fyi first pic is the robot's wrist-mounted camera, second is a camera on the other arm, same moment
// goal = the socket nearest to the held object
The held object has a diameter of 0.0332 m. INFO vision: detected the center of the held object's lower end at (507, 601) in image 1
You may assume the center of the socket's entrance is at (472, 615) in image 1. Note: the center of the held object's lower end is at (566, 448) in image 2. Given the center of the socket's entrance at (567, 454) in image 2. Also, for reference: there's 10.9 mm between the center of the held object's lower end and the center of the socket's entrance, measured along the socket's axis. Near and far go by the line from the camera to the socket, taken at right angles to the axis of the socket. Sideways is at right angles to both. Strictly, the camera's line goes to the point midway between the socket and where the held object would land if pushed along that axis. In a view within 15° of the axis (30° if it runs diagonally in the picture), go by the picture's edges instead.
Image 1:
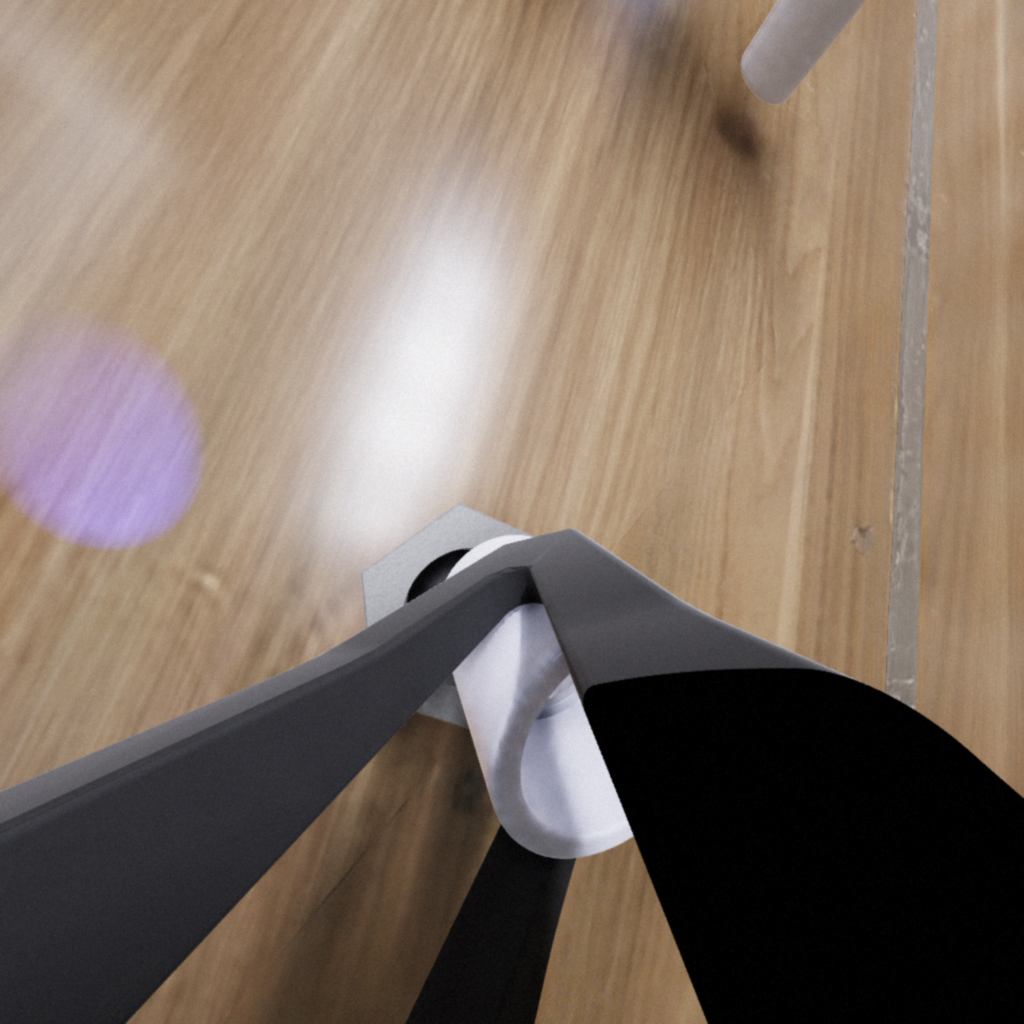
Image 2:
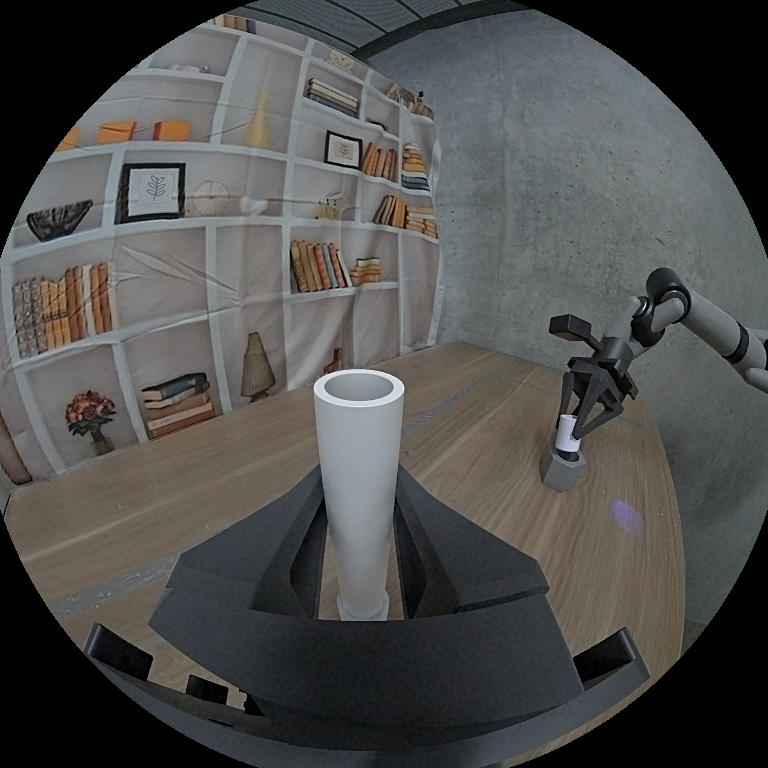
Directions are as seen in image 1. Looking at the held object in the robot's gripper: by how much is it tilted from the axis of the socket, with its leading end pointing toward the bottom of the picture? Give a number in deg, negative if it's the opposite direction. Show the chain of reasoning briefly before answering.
Leading end at (507, 601)
20 mm back along its center line: (543, 646)
If it were straight, that would be at (533, 616)
The difference has a component of 32.2 px toward the bottom of the picture
At about 5.7 px/mm, that's 32.2 / 5.7 = 5.6 mm
Its back end leans asin(5.6 / 20) = 16° that way, so its leading end points toward the top of the picture
Answer: -16

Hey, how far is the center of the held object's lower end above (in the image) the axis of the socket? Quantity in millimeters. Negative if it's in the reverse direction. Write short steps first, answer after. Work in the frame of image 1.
Leading end at (507, 601), socket at (472, 615)
Gap along the axis ≈ 10.9 mm
Pushed straight in, it lands at (498, 596)
Its miss has a component of 17.9 px toward the top of the picture
Scale that way ≈ 3.9 px/mm
Offset = 17.9 / 3.9 = 4.6 mm
Answer: +4.6

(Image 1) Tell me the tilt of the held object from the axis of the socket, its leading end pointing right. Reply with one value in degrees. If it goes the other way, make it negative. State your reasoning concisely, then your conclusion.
Leading end at (507, 601)
20 mm back along its center line: (543, 646)
If it were straight, that would be at (533, 616)
The difference has a component of 11.4 px right
At about 5.24 px/mm, that's 11.4 / 5.24 = 2.2 mm
Its back end leans asin(2.2 / 20) = 6° that way, so its leading end points left
Answer: -6
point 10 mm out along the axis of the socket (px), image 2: (570, 448)
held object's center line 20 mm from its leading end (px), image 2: (569, 433)
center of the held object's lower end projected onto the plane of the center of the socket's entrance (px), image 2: (563, 455)
